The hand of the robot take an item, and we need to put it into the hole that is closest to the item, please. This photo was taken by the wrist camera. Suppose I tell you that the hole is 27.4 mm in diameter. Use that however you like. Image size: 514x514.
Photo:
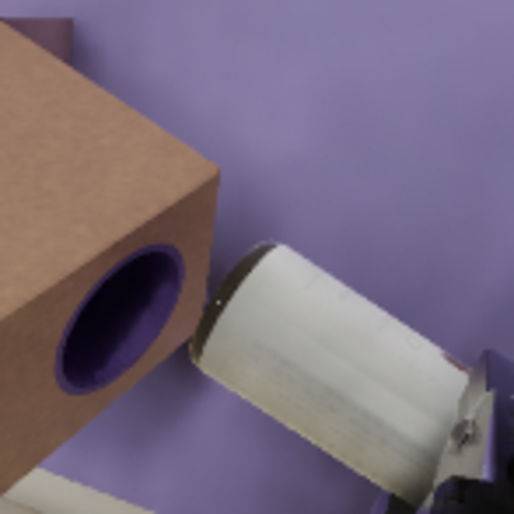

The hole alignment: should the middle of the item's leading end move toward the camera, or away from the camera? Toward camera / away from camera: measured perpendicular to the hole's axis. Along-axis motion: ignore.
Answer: Away

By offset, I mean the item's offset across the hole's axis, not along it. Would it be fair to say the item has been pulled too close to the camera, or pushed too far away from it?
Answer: pulled

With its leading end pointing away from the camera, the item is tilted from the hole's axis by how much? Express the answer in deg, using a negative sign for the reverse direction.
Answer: -8.1

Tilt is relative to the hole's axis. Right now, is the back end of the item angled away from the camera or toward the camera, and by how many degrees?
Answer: Away from the camera, 8.1 degrees

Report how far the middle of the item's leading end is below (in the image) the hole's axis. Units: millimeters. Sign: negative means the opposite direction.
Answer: -12.8

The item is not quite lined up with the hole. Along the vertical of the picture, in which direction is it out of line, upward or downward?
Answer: Upward

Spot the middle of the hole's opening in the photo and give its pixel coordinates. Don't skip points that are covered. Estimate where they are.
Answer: [123, 320]

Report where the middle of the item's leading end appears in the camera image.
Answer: [229, 298]

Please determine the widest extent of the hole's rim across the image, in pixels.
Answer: 163

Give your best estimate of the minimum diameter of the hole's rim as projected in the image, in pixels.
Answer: 73

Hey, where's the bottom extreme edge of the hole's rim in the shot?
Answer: [75, 386]

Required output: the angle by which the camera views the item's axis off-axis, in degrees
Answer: 77.6

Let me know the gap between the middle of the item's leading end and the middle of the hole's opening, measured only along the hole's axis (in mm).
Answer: 15.7

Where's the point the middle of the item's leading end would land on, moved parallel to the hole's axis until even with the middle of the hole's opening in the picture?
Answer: [150, 244]

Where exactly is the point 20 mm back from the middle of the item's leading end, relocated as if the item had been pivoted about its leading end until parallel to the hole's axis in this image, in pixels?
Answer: [330, 368]

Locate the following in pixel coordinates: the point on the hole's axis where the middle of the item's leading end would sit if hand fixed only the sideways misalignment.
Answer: [197, 372]

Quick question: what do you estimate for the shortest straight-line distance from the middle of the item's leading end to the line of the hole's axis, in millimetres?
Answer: 15.3

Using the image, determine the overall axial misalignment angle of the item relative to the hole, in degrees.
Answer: 8.2
